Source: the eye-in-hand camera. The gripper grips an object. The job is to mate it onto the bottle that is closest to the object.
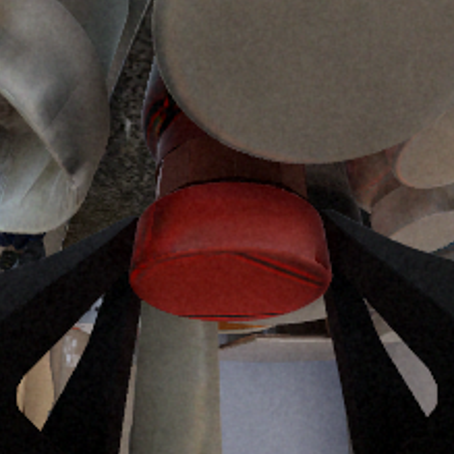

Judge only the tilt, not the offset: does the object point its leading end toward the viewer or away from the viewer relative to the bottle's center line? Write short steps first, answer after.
If it were straight, the object would be seen about 64° from end-on
It's seen about 60° from end-on
Its back end leans 64 - 60 = 4° toward the viewer, so its leading end points away from the viewer
=> away
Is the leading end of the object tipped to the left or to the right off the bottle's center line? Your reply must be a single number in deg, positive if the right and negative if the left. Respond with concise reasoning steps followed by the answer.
Leading end at x=230, y=236
10 mm back along its center line: x=230, y=271
If it were straight, that would be at x=230, y=272
The difference has a component of 0.0 px to the left
At about 4.2 px/mm, that's 0.0 / 4.2 = 0.0 mm
Its back end leans asin(0.0 / 10) = 0° that way
=> 0
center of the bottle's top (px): x=232, y=220
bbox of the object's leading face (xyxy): [138, 178, 322, 274]
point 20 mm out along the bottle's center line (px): x=233, y=293
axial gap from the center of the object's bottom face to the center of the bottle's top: 4.6 mm
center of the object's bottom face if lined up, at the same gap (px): x=232, y=236
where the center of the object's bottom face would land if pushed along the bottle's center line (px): x=230, y=220
